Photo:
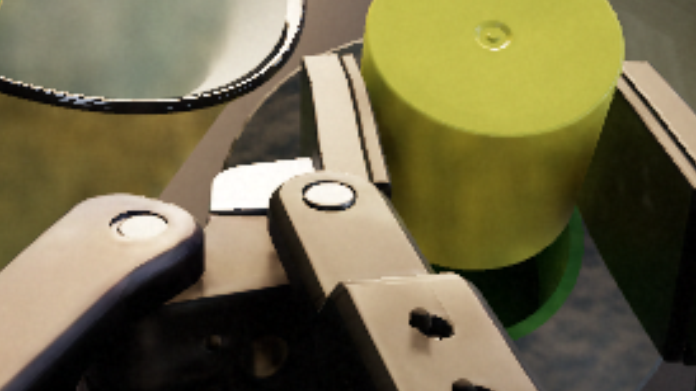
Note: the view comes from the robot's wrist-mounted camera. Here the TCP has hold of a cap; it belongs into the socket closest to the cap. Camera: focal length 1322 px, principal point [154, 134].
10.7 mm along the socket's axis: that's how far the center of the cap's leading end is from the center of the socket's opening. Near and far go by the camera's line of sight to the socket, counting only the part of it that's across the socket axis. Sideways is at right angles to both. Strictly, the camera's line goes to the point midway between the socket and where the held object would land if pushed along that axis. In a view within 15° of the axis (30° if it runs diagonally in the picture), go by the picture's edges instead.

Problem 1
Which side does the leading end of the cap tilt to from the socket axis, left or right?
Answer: Right
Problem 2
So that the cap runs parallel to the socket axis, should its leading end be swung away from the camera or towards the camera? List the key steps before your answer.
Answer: If it were straight, the cap would be seen about 30° from end-on
It's seen about 35° from end-on
Its back end leans 35 - 30 = 5° away from the camera, so its leading end points towards the camera
So: Away
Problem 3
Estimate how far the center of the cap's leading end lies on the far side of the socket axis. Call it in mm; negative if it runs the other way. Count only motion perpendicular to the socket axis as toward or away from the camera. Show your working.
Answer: Leading end at [462, 173], socket at [449, 223]
Gap along the axis ≈ 10.7 mm
Pushed straight in, it lands at [447, 209]
Its miss has a component of 13.1 px away from the camera
Scale that way ≈ 6.21 px/mm
Offset = 13.1 / 6.21 = 2.1 mm
So: 2.1
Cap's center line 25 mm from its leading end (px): [488, 56]
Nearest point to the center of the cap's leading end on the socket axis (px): [464, 189]
